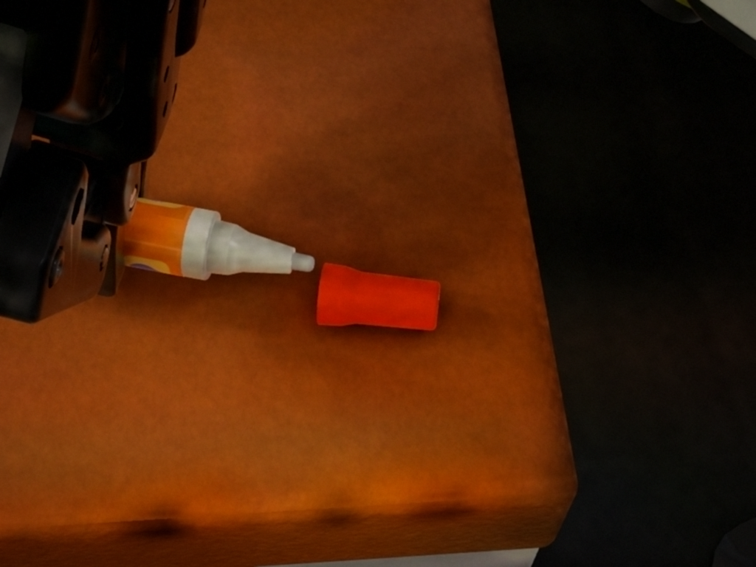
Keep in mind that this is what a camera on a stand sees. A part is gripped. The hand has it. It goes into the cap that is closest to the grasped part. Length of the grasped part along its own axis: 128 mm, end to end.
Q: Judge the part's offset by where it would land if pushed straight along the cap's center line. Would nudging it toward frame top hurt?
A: Yes

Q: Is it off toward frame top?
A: Yes

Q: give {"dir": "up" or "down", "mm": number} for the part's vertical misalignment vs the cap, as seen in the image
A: {"dir": "up", "mm": 6.5}

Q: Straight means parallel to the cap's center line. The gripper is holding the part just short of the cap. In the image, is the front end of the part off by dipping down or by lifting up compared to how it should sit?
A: down

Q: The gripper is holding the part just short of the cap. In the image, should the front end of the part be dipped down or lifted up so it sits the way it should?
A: up

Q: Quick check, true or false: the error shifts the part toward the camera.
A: True

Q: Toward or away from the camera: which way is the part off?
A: Toward the camera

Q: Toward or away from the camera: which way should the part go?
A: Away from the camera
